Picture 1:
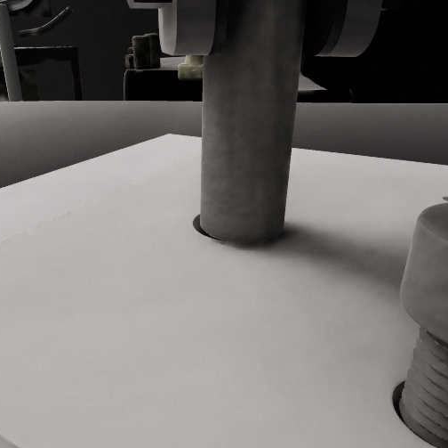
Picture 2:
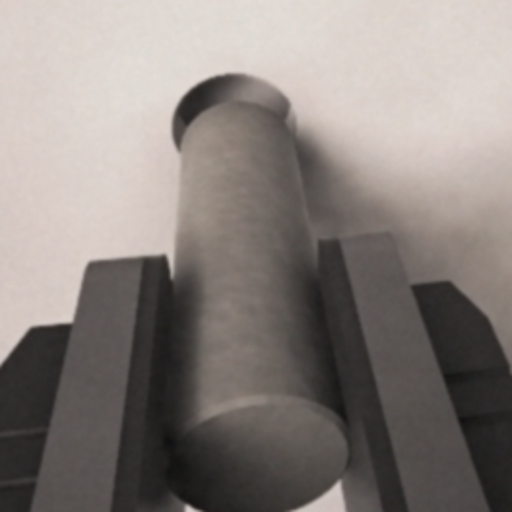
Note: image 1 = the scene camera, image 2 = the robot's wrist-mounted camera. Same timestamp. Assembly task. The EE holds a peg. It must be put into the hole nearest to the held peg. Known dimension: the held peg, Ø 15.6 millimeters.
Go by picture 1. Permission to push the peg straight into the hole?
Not yet. Move the peg 1 mm to the left and 3 mm away from the viewer. Then slide it straight in.
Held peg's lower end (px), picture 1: (241, 226)
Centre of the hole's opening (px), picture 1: (236, 222)
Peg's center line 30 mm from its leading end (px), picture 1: (251, 54)
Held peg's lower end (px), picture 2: (238, 149)
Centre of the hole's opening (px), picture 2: (235, 130)
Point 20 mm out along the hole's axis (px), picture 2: (238, 220)
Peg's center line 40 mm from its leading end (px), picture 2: (253, 377)
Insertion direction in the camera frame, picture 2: [-0.13, -0.53, 0.84]
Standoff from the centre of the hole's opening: 0 mm
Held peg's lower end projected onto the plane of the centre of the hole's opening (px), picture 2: (237, 147)
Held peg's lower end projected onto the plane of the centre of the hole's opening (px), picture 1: (241, 228)
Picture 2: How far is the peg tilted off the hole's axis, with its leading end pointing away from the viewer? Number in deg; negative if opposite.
+1
